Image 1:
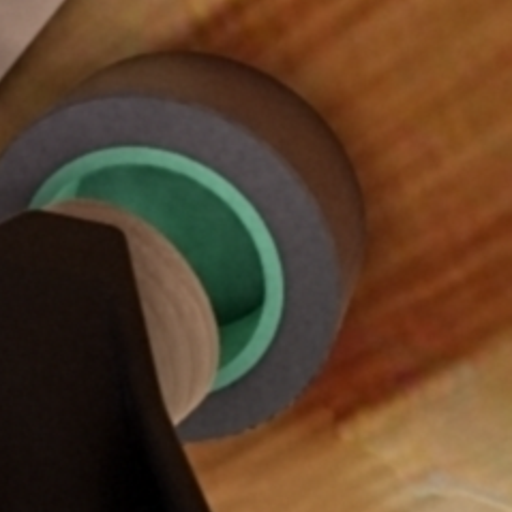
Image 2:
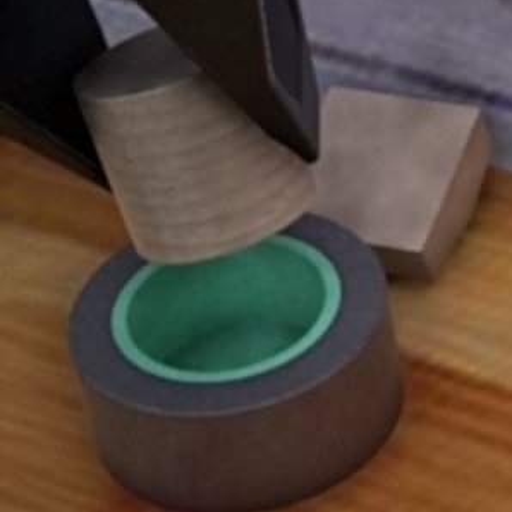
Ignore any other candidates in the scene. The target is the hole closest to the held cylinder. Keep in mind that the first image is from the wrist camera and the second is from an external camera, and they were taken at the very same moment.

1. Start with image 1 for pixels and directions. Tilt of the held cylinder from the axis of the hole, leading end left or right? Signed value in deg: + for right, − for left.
16.8
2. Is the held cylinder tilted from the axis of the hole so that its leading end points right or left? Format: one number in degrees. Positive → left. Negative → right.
-16.8
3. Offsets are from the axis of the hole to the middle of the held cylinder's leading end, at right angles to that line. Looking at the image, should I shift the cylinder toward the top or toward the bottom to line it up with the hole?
Shift it toward the bottom of the image.
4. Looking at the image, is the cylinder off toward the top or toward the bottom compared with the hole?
It's off toward the top of the image.
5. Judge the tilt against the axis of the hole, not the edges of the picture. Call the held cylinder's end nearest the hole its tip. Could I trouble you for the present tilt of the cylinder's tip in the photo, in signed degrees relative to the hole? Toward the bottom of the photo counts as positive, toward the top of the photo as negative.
-7.1°
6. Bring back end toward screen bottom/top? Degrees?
Toward screen top, 7.1°
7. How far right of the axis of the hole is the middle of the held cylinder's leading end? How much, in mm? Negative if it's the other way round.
0.9
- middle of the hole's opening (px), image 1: (144, 276)
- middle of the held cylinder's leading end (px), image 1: (112, 309)
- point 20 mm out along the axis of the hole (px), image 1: (98, 340)
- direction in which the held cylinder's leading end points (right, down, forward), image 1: [0.65, -0.38, 0.66]
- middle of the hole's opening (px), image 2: (226, 305)
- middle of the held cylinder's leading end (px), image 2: (228, 217)
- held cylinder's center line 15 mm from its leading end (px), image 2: (196, 133)
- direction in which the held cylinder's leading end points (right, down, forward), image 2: [0.30, 0.87, 0.40]
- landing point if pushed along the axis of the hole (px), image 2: (247, 303)
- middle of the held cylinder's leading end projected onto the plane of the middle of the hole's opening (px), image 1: (152, 254)
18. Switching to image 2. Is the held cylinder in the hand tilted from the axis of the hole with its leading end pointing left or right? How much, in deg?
8.0° right
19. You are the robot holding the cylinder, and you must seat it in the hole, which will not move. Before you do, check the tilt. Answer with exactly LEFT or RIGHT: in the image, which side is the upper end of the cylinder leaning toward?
LEFT
